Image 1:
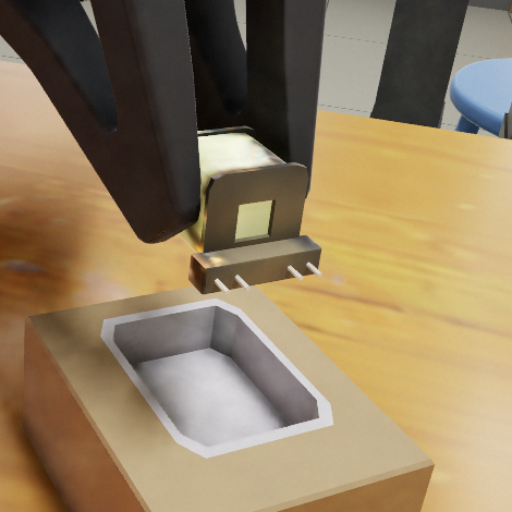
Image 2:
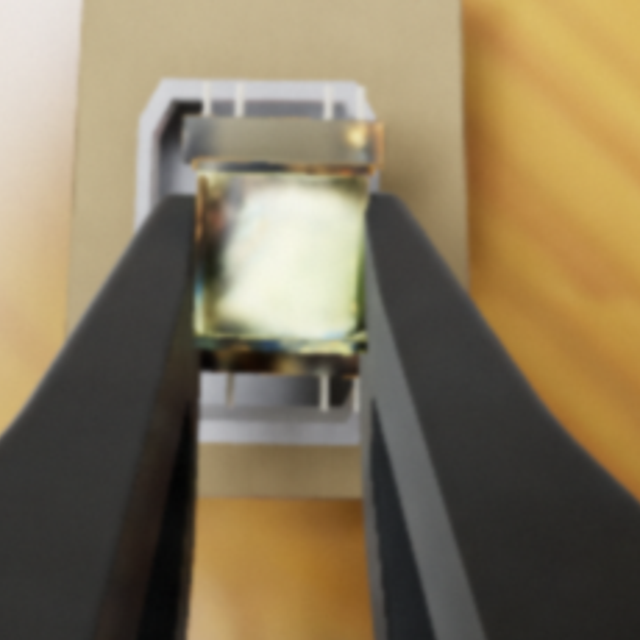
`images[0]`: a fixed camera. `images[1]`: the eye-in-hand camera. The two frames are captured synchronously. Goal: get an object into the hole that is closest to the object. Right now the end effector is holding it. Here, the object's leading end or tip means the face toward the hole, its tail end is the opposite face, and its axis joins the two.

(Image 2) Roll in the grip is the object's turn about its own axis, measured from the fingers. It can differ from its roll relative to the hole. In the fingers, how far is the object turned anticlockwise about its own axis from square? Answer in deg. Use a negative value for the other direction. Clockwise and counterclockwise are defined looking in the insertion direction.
-2
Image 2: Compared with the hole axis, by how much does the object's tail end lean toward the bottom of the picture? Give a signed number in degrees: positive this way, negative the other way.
1
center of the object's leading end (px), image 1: [224, 248]
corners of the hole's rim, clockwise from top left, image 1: [103, 327], [226, 303], [331, 415], [193, 450]
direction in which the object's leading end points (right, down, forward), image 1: [-0.07, 0.86, 0.51]
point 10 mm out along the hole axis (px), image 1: [219, 312]
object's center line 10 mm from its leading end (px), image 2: [281, 250]
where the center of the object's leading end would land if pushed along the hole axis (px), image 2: [282, 225]
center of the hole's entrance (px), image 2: [256, 255]
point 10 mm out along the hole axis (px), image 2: [253, 263]
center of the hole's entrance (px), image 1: [211, 368]
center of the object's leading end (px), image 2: [280, 239]
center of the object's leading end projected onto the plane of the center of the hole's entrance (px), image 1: [205, 383]
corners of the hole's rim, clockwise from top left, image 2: [153, 97], [365, 100], [366, 424], [141, 419]
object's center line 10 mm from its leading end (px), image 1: [232, 179]
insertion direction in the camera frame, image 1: [-0.08, 0.85, 0.52]
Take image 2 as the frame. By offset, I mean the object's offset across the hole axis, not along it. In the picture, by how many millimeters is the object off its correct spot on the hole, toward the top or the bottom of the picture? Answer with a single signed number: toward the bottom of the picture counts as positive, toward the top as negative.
-3 mm
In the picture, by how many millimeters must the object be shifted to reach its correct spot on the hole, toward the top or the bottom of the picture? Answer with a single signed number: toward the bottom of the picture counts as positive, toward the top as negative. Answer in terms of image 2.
+3 mm
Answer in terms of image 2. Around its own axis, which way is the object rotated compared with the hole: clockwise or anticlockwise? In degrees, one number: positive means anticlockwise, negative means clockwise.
-1
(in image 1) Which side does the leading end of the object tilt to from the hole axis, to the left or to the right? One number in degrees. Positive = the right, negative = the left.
1
